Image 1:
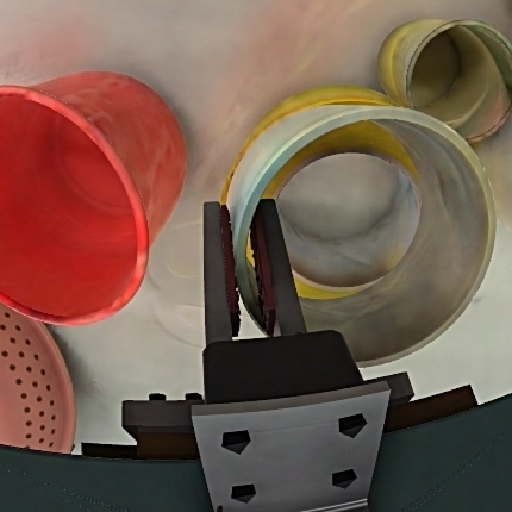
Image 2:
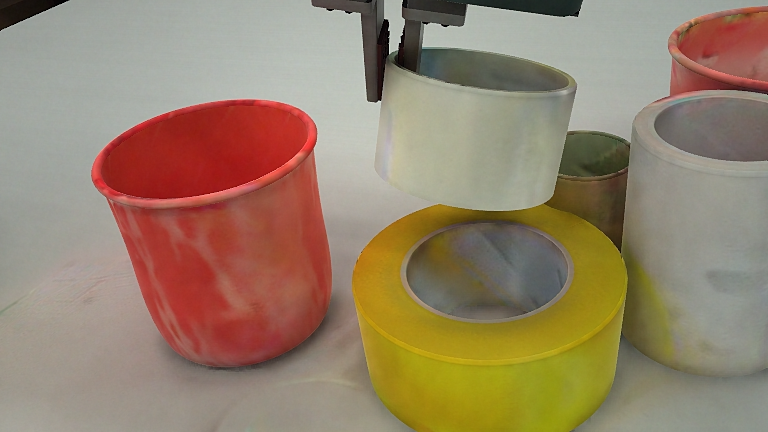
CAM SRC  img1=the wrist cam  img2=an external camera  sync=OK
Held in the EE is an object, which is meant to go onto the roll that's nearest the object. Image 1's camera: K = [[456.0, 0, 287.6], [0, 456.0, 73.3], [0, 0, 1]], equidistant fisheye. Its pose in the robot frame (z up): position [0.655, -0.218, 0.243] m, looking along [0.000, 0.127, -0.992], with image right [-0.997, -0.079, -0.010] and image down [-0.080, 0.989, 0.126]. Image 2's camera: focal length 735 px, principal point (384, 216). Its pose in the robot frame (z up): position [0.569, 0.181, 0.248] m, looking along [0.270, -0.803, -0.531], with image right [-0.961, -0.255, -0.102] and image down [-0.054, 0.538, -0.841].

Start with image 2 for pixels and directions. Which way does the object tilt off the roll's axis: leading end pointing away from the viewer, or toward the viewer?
toward
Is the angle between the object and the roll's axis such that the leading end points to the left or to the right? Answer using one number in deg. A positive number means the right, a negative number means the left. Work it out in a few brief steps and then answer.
Leading end at (463, 174)
50 mm back along its center line: (479, 76)
If it were straight, that would be at (458, 81)
The difference has a component of 21.2 px to the right
At about 2.13 px/mm, that's 21.2 / 2.13 = 10.0 mm
Its tail end leans asin(10.0 / 50) = 12° that way, so its leading end points to the left
Answer: -12
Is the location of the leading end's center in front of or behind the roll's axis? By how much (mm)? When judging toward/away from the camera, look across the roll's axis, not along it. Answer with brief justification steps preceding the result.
Image 2: leading end at (463, 174), roll at (485, 266)
Image 1: leading end at (333, 211), roll at (347, 225)
Let g be the gap along the axis, d the offset away from image 2's camera, and s the offset to the right in image 2
s ≈ -9.0 mm
In image 2 it looks 46.8 mm out along the axis: 0.8 g + 0.6 d + 0.01 s = 46.8
In image 1 it looks -7.4 mm out along the axis: 0.46 g - 0.88 d + 0.15 s = -7.4
Solving: g = 38.4 mm, d = 26.9 mm
Answer: 26.9 mm behind
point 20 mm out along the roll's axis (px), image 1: (352, 243)
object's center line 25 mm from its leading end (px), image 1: (351, 226)
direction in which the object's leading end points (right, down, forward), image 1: [-0.17, 0.06, 0.98]
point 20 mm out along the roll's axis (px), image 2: (484, 233)
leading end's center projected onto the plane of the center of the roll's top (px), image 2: (466, 237)
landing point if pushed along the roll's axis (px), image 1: (327, 179)
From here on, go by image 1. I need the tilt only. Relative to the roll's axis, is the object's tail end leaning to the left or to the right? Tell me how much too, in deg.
13° right
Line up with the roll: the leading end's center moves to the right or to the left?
right
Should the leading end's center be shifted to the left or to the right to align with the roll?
right
